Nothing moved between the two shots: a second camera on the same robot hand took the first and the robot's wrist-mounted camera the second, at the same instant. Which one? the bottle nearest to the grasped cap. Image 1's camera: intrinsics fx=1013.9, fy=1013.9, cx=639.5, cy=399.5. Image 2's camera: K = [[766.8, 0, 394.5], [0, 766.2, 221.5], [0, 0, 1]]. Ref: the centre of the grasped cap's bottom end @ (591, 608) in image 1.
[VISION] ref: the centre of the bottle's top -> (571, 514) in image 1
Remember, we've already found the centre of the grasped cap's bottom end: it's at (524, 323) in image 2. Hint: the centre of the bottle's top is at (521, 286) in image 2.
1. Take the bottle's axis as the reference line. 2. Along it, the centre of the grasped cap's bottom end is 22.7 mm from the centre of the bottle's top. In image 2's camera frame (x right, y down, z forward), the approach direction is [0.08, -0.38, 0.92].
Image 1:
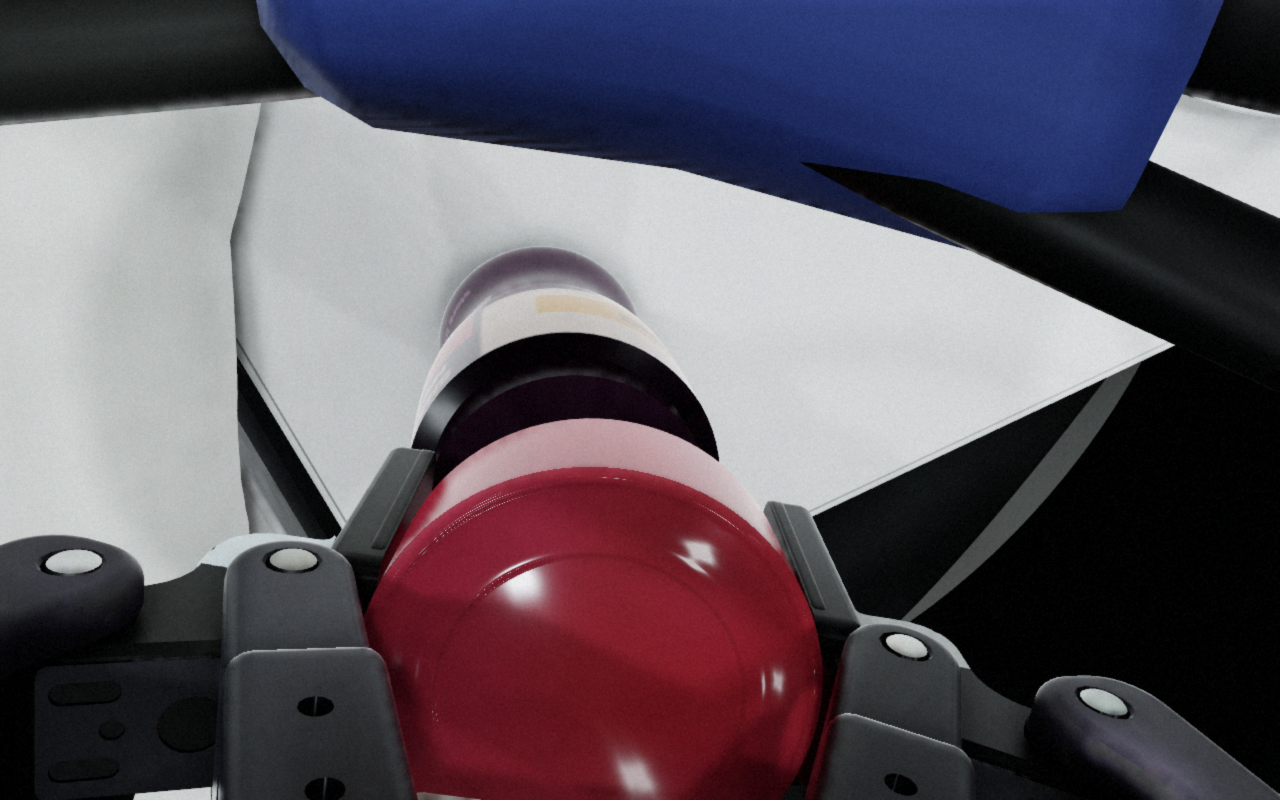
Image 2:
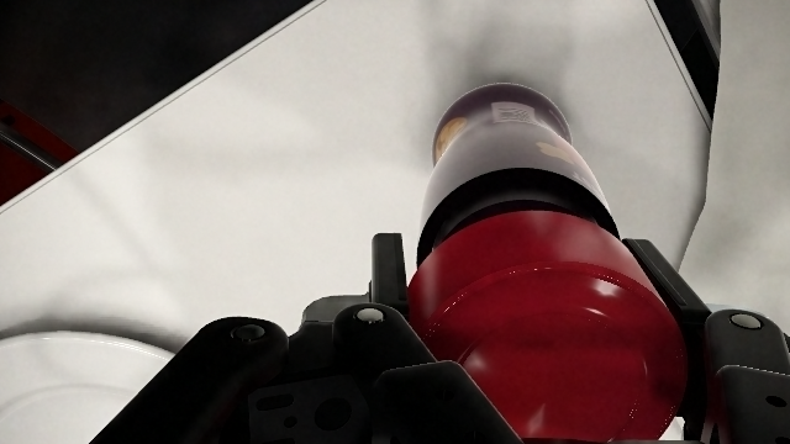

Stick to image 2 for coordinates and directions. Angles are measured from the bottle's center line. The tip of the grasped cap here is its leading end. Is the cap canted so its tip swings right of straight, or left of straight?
Left
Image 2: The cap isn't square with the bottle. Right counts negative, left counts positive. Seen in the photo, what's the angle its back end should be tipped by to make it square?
5°
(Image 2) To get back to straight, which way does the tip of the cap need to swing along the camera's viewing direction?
Away from the camera
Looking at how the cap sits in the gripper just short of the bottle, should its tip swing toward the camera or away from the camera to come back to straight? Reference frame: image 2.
Its tip should swing 4° away from the camera.
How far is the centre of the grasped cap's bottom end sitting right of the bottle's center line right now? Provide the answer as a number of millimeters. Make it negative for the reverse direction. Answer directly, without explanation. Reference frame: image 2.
-0.6
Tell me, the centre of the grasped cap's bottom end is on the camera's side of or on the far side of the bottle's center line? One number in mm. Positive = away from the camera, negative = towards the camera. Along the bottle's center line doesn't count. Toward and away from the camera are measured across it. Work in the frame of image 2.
-3.3
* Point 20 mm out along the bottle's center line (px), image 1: (582, 575)
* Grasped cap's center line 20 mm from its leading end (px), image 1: (589, 689)
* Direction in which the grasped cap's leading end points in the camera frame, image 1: [-0.04, -0.23, 0.97]
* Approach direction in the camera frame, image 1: [-0.13, -0.29, 0.95]
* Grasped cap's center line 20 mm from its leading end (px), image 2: (543, 385)
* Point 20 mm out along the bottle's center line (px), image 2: (528, 330)
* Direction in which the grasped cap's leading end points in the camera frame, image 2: [-0.02, -0.42, 0.91]
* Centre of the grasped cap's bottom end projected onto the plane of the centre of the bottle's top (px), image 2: (516, 273)
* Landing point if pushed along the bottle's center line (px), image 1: (577, 534)
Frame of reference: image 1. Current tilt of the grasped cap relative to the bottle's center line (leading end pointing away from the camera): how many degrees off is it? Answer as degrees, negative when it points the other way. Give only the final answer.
4
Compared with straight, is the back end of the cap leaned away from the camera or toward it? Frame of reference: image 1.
Toward the camera
